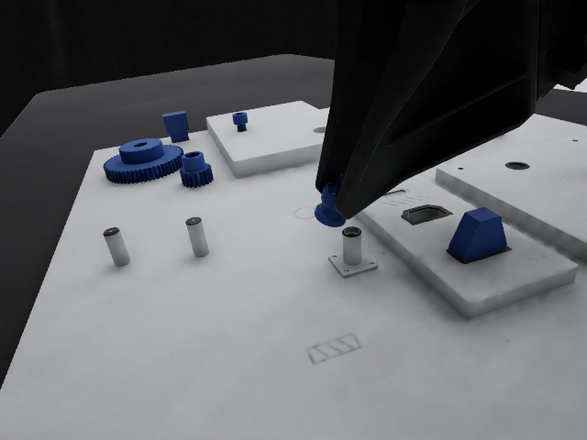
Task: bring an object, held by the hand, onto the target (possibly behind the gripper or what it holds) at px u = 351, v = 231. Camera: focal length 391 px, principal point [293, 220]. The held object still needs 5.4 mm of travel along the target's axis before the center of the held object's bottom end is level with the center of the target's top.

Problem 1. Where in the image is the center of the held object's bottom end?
[329, 217]
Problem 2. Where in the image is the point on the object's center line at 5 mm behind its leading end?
[332, 208]
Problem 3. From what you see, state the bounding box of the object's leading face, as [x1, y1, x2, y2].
[313, 208, 345, 227]
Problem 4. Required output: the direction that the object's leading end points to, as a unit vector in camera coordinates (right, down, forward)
[-0.24, 0.79, 0.57]
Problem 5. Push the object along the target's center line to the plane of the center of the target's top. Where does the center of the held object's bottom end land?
[330, 228]
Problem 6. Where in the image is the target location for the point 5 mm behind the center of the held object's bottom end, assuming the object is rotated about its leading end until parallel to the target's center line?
[328, 207]
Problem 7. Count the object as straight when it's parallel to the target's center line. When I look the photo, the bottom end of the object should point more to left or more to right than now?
right
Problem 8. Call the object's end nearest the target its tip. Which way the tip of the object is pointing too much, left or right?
It points too much to the left.
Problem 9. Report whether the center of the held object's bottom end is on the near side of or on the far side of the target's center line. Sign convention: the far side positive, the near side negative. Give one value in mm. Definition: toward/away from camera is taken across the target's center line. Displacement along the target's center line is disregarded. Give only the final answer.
3.3
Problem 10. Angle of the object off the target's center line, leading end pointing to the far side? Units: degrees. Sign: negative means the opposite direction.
6
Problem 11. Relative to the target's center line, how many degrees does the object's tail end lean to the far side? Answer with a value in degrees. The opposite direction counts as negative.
-6
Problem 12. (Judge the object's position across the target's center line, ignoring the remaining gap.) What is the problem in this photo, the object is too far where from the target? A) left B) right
A
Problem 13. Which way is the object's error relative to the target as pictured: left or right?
Left
